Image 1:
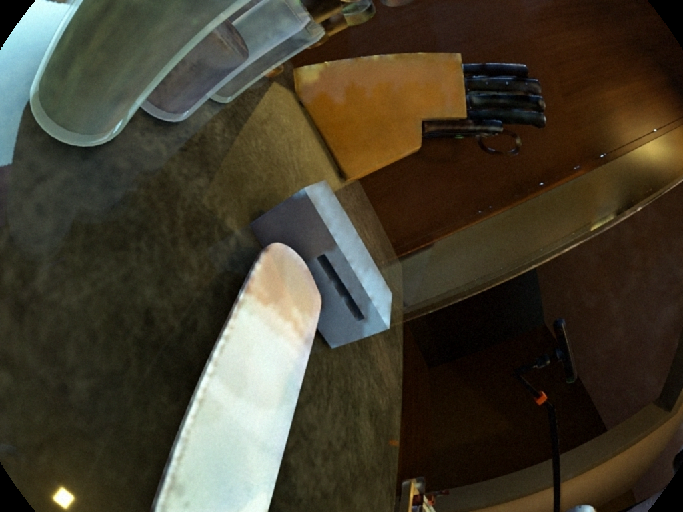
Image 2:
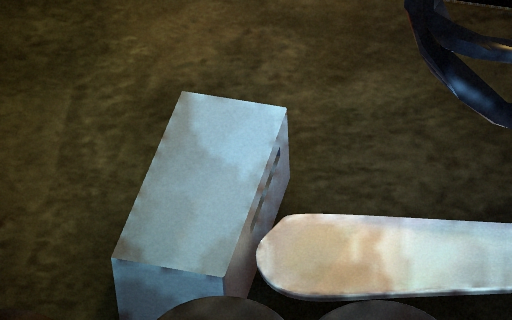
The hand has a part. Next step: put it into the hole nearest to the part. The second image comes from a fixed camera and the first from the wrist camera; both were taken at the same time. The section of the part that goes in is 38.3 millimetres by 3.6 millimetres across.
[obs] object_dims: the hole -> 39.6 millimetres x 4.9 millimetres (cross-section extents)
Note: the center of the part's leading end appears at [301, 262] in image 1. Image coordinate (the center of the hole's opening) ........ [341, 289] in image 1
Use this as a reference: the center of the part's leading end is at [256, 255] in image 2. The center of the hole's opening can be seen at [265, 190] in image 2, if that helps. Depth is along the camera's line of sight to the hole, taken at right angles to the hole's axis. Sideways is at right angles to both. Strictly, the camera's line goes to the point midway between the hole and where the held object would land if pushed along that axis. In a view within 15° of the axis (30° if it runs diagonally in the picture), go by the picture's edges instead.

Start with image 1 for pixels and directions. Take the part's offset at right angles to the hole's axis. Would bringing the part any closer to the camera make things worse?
Yes
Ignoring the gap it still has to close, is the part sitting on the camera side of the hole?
Yes
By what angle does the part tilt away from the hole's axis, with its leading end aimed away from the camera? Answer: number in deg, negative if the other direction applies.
-2
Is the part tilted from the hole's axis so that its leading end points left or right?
left
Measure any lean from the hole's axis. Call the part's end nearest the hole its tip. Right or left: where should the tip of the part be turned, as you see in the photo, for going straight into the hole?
right
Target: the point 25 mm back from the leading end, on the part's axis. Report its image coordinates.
[289, 291]
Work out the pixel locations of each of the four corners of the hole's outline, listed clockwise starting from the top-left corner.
[316, 257], [324, 253], [365, 318], [356, 321]
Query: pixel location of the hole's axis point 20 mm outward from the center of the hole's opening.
[332, 311]
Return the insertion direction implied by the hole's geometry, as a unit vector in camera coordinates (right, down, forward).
[0.19, -0.36, 0.91]
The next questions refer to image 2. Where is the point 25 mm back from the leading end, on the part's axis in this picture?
[328, 256]
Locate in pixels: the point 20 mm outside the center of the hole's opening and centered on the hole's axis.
[321, 199]
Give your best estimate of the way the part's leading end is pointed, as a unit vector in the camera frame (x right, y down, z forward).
[-0.99, -0.01, 0.15]
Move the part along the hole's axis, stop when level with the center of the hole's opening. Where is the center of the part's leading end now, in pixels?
[250, 254]
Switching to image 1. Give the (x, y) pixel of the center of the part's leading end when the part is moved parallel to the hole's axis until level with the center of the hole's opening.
[302, 260]
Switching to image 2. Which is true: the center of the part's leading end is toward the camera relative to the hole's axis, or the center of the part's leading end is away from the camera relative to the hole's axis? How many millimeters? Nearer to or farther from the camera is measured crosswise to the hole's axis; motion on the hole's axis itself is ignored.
toward, 7.3 mm
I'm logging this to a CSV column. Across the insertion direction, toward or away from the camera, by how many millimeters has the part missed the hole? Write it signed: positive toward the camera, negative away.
7.3
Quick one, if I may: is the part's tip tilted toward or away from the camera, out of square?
Toward
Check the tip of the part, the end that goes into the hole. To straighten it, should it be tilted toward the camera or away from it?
Away from it
